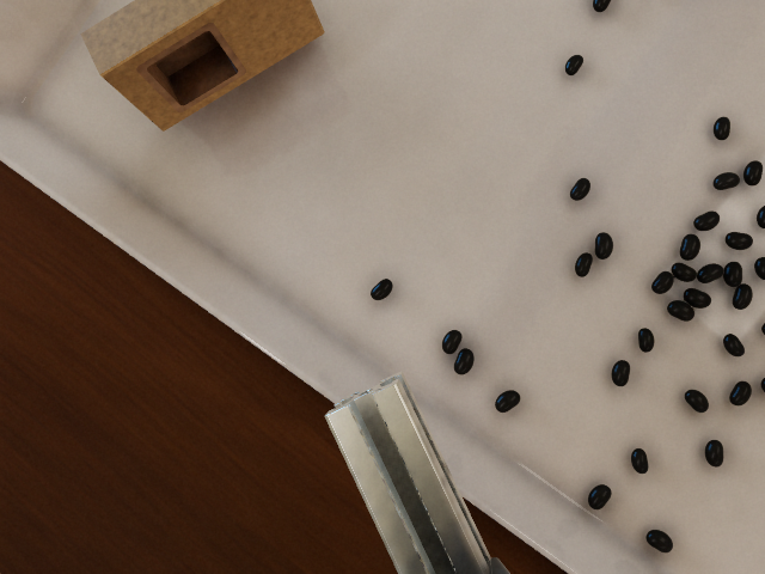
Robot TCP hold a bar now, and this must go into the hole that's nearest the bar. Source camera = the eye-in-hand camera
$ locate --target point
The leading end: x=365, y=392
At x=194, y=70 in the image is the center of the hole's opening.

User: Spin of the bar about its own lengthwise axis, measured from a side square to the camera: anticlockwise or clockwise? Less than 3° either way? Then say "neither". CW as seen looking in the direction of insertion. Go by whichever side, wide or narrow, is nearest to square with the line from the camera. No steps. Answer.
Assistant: Anticlockwise
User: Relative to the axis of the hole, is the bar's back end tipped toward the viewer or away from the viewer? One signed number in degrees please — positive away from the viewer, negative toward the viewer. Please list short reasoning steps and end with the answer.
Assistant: If it were straight, the bar would be seen about 81° from end-on
It's seen about 96° from end-on
Its back end leans 96 - 81 = 15° away from the viewer, so its leading end points toward the viewer
Answer: 15
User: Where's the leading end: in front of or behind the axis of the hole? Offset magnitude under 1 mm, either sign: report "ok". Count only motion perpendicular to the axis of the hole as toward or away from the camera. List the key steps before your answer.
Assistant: Leading end at x=365, y=392, hole at x=194, y=70
Gap along the axis ≈ 120.4 mm
Pushed straight in, it lands at x=186, y=54
Its miss has a component of 17.6 px toward the viewer
Scale that way ≈ 2.29 px/mm
Offset = 17.6 / 2.29 = 7.7 mm
Answer: In front
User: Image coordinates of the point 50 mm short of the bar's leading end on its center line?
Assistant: x=448, y=569
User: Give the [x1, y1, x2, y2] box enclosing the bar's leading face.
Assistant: [323, 370, 402, 416]
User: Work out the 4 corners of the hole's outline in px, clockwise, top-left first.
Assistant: x=145, y=68, x=208, y=29, x=239, y=72, x=182, y=107
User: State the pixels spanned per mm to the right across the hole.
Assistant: 3.1
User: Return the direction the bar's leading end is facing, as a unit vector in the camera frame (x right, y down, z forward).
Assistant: [-0.43, -0.90, 0.03]
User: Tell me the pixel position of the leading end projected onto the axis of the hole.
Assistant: x=366, y=396
